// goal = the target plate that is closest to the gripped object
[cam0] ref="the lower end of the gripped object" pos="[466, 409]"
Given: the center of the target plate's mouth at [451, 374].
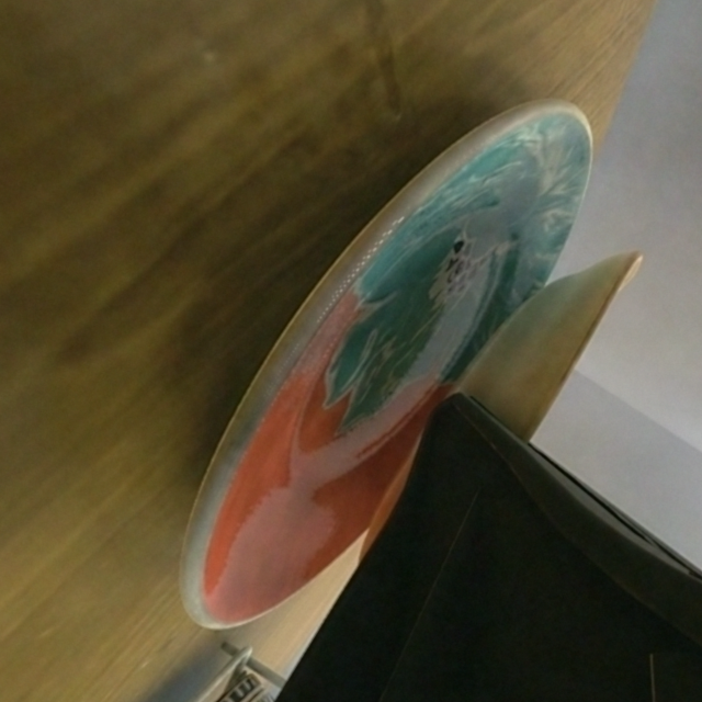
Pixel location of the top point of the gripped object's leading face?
[543, 301]

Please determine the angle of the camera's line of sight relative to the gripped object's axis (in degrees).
82.6 degrees

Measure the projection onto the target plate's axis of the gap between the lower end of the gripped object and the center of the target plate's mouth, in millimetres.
11.2 mm

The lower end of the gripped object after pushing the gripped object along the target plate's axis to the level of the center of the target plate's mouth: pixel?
[448, 396]

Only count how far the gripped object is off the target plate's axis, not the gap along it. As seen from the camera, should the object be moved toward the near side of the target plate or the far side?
near

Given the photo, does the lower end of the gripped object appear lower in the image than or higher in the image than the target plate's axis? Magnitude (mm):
Lower, 9.3 mm

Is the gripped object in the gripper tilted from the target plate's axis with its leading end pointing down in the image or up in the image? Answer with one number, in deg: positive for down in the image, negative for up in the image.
0.0
